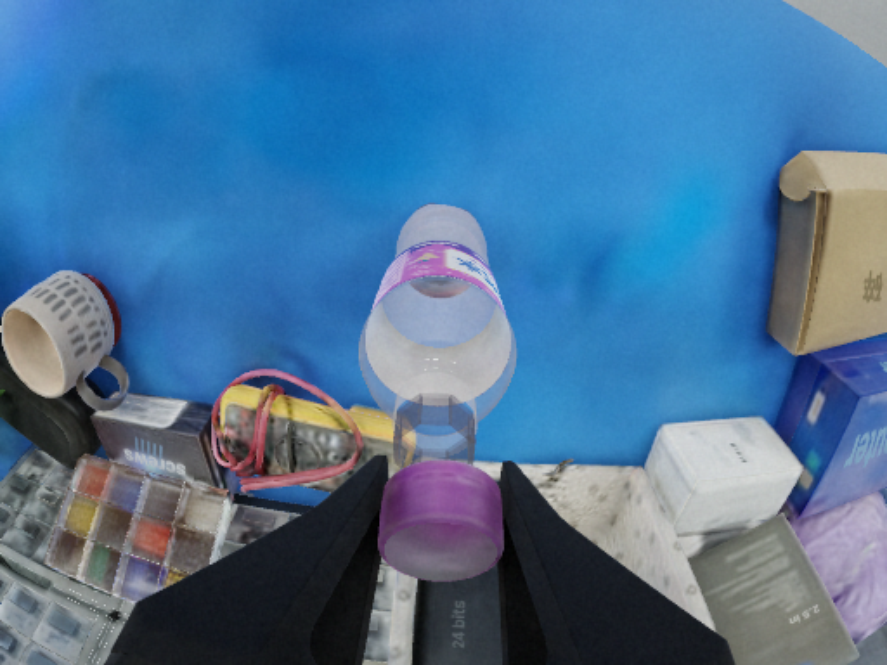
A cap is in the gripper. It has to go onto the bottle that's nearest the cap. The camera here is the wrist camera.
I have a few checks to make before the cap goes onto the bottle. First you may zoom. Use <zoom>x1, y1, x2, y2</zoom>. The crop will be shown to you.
<zoom>300, 380, 520, 600</zoom>
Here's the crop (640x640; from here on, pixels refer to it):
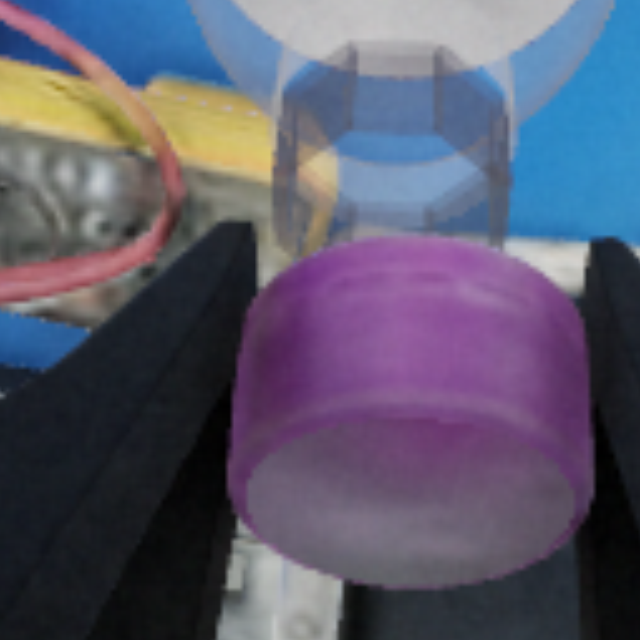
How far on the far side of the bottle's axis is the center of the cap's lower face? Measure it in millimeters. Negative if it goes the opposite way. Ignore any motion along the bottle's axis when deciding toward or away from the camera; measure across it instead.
0
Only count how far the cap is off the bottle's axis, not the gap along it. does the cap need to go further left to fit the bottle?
yes
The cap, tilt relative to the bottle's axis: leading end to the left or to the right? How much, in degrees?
right, 1 degree
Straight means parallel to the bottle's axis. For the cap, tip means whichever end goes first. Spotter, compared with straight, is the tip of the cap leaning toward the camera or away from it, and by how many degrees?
Toward the camera, 3°
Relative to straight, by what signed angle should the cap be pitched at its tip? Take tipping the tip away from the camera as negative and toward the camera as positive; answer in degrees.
-3°
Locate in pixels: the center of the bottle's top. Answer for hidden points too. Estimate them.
(390,214)
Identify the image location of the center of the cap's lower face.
(413,349)
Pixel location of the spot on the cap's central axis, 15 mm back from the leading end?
(410,490)
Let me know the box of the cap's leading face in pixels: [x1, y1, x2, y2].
[243, 232, 585, 445]
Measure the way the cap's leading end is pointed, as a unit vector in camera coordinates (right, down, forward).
[0.02, -0.50, 0.87]
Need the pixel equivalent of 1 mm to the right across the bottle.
10.2
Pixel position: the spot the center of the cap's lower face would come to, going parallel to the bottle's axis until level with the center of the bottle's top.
(414,217)
